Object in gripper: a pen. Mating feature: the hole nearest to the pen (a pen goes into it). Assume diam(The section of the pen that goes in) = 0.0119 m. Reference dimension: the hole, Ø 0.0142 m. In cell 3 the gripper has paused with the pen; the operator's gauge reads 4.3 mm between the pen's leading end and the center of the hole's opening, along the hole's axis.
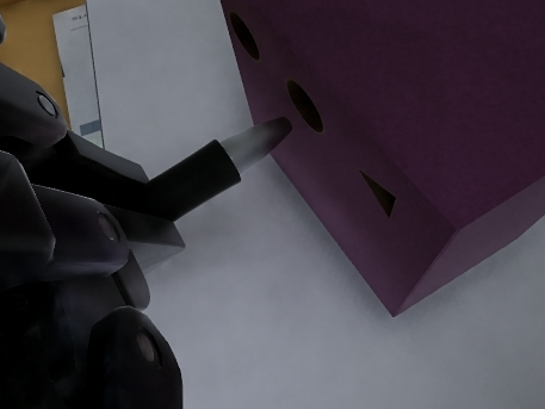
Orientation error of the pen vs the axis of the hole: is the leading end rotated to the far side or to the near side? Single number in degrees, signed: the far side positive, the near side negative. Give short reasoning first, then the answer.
If it were straight, the pen would be seen about 77° from end-on
It's seen about 77° from end-on
Its tail end leans 77 - 77 = 0°
Final answer: 0
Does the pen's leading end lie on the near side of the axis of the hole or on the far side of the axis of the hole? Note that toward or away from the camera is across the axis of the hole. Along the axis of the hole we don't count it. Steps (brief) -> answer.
Leading end at x=288, y=122, hole at x=304, y=106
Gap along the axis ≈ 4.3 mm
Pushed straight in, it lands at x=303, y=113
Its miss has a component of 4.1 px to the far side
Scale that way ≈ 1.15 px/mm
Offset = 4.1 / 1.15 = 3.6 mm
Final answer: far side
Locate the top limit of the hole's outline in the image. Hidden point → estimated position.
x=288, y=80
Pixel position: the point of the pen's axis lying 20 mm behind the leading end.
x=217, y=166
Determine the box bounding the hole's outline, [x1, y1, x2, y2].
[287, 80, 323, 132]
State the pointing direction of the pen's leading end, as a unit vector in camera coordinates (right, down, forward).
[0.85, -0.52, 0.04]
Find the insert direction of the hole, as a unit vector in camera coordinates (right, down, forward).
[0.85, -0.53, 0.03]
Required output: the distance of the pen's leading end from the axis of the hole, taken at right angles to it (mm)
3.8
